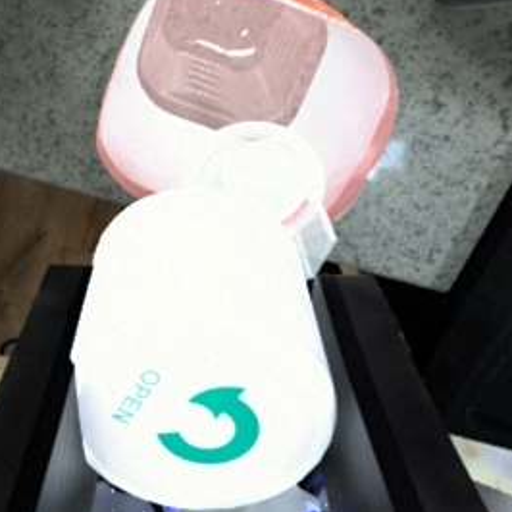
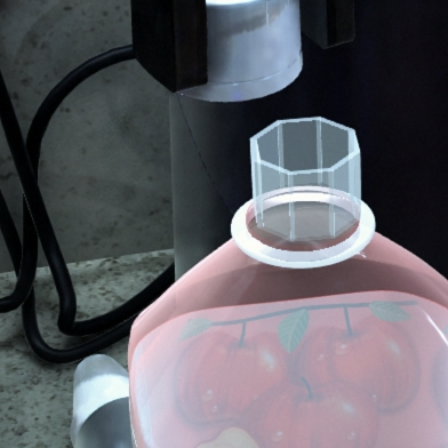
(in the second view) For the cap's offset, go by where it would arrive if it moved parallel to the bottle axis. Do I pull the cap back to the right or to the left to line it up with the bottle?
right
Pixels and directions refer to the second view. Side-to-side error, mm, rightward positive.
-15.5 mm
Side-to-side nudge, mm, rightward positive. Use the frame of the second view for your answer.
15.5 mm
